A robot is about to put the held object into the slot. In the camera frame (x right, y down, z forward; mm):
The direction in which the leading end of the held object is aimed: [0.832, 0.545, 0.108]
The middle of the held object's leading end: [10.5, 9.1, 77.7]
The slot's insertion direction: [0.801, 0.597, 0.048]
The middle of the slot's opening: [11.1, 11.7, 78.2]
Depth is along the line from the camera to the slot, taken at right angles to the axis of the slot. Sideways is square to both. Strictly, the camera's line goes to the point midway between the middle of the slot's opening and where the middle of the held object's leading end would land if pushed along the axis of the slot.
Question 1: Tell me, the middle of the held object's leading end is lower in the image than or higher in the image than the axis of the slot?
higher
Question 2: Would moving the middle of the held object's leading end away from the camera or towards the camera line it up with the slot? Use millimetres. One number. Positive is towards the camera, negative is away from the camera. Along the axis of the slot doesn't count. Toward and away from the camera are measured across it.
0
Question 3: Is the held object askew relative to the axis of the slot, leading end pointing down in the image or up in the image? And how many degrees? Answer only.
4° up
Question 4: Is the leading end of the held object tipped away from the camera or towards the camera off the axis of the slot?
away
